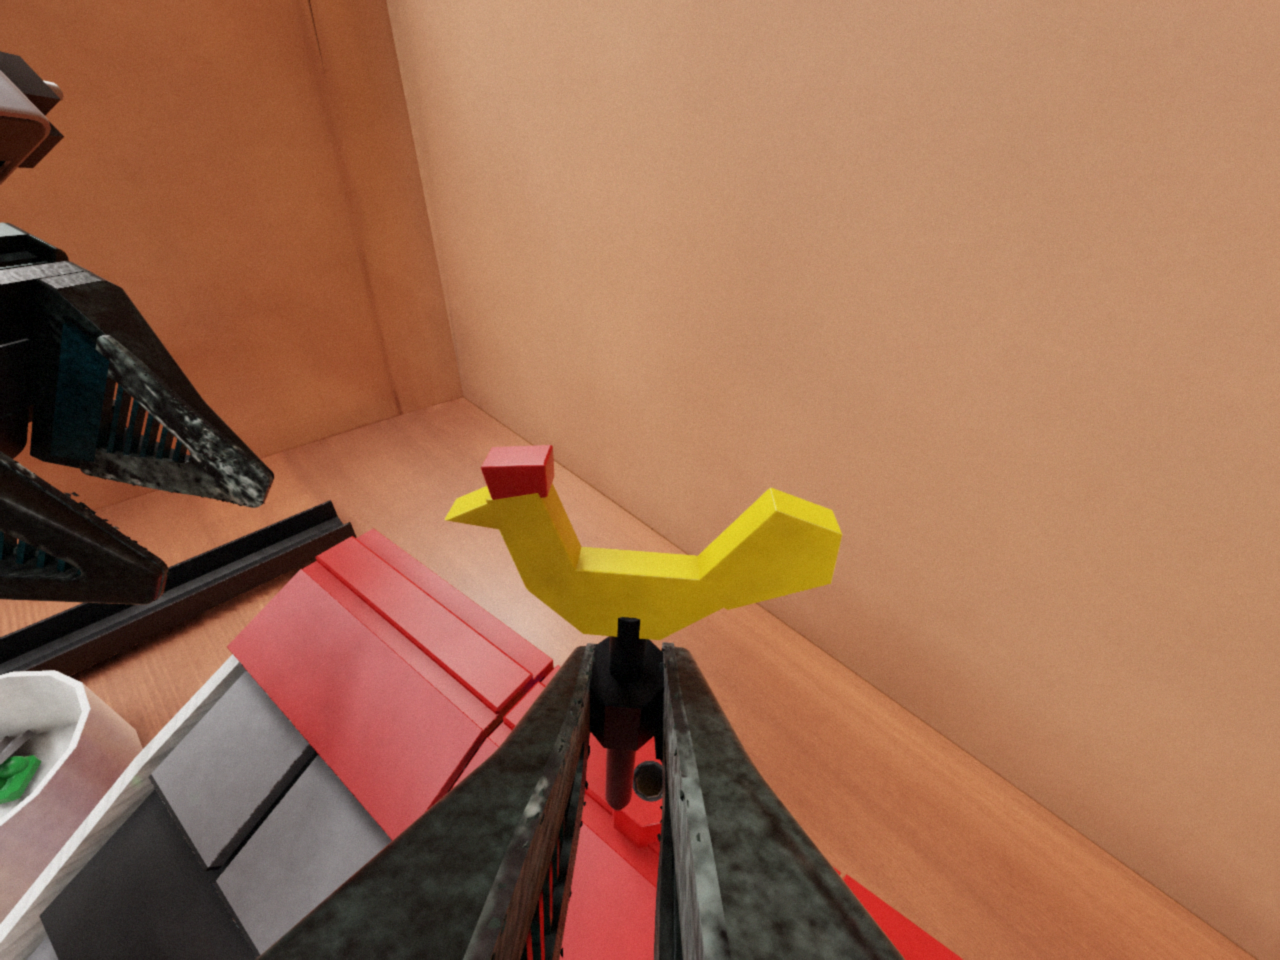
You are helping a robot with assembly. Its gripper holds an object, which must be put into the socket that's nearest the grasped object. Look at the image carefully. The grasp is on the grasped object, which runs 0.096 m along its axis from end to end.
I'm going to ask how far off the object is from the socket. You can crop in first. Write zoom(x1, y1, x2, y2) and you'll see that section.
zoom(450, 700, 710, 960)
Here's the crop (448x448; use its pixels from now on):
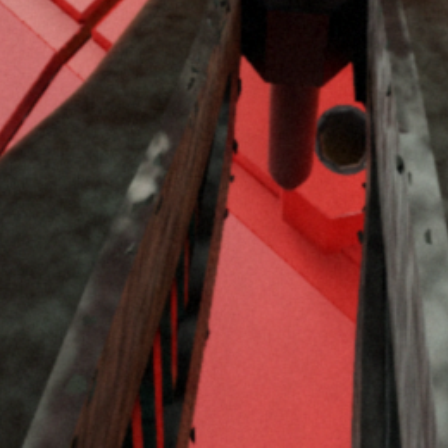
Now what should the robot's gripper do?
Move the object 0.0076 m to the right and 0.0169 m away from the viewer. Then guide it straight in.
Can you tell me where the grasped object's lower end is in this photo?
[289, 181]
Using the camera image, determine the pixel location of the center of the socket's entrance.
[345, 138]
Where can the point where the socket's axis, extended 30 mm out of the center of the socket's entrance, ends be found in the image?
[357, 50]
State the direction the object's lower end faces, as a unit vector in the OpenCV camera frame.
[-0.05, 0.81, 0.58]
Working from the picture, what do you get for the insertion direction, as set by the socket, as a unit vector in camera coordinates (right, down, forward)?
[-0.05, 0.80, 0.60]
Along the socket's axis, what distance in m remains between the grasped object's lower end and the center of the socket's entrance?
0.0259 m
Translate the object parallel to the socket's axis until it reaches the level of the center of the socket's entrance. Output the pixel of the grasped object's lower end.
[285, 250]
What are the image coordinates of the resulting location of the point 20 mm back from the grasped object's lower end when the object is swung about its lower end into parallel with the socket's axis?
[292, 115]
